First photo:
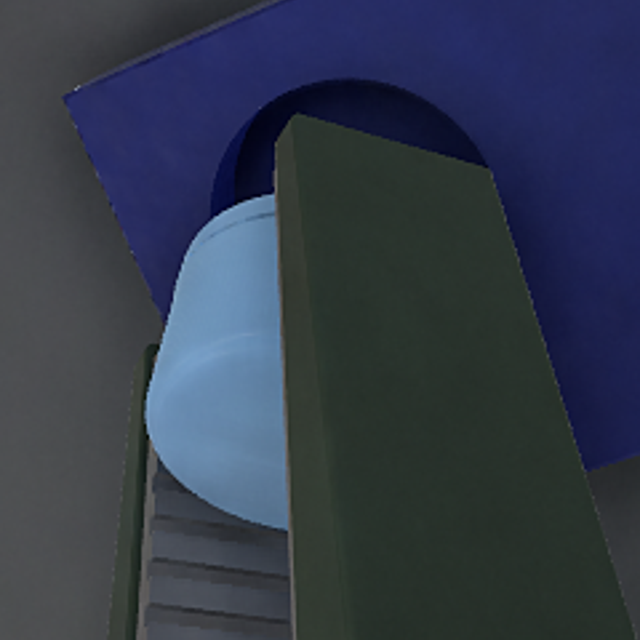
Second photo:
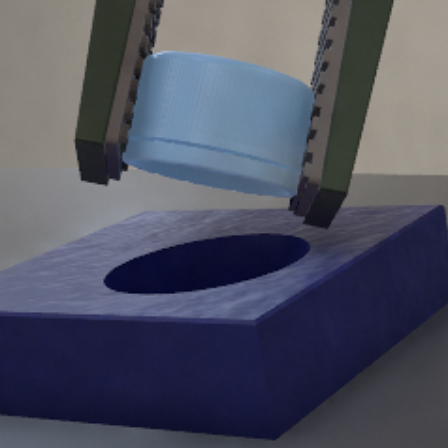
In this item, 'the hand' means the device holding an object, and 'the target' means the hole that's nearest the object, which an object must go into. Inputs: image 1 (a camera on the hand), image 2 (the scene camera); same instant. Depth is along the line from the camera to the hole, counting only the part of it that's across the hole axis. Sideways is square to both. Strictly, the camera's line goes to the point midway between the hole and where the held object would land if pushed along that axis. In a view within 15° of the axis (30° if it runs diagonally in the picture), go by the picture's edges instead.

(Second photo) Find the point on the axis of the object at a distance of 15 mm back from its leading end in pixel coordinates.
(226, 95)
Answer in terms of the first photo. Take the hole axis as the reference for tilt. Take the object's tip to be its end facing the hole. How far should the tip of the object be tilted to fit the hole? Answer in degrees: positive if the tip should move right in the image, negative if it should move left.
+13°
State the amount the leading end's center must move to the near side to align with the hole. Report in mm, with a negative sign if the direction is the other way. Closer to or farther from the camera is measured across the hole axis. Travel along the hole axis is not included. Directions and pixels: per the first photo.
3
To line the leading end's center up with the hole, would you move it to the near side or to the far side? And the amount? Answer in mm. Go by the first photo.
Near side, 3 mm
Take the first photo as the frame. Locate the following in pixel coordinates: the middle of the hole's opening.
(353, 225)
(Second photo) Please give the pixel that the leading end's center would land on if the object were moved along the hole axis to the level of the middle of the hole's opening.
(224, 258)
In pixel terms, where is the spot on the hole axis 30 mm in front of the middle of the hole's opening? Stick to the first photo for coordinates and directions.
(303, 330)
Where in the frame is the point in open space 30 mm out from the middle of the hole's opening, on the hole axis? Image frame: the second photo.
(177, 95)
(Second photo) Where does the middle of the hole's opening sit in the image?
(207, 261)
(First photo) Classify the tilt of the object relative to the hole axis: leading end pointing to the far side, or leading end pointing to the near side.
Near side
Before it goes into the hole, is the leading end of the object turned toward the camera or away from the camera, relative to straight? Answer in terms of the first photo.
toward
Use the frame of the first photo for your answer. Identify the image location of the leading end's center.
(320, 293)
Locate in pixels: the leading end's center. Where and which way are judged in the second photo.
(210, 179)
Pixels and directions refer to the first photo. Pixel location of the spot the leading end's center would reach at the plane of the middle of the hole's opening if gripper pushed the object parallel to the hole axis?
(343, 245)
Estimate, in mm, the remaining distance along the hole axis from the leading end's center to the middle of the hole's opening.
15 mm
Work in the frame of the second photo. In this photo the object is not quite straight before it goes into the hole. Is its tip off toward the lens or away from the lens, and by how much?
Toward the lens, 16°
